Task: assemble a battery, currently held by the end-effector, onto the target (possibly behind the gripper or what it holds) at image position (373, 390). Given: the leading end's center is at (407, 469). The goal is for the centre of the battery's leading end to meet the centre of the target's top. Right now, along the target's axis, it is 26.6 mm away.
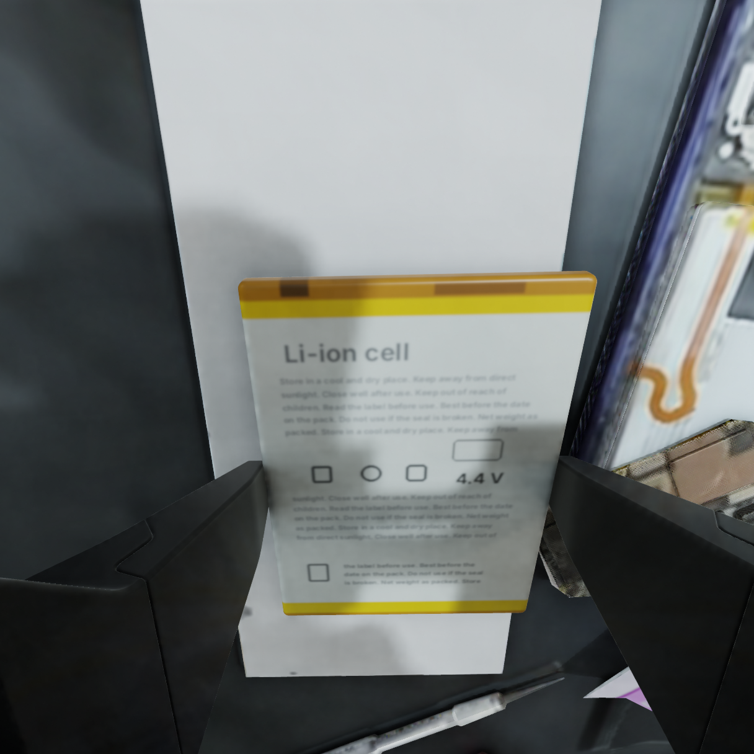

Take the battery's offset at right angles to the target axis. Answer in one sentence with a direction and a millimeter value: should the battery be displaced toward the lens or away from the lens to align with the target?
It should be displaced 9.7 mm toward the lens.
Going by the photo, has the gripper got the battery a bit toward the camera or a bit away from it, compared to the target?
A bit away from the camera, 9.7 mm.
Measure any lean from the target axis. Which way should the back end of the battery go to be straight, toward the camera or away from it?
Toward the camera, by 5°.
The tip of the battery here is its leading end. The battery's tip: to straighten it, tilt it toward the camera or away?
Away, by 5°.
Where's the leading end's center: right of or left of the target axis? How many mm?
Right, 5.3 mm
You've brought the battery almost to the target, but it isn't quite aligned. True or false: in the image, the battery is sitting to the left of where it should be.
False
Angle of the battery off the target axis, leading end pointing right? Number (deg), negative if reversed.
1
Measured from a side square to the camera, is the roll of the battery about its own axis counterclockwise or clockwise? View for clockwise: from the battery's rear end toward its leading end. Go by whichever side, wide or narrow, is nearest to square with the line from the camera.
Clockwise
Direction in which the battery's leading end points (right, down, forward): [0.00, -0.47, 0.88]
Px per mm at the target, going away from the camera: 3.4
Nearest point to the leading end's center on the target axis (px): (378, 435)
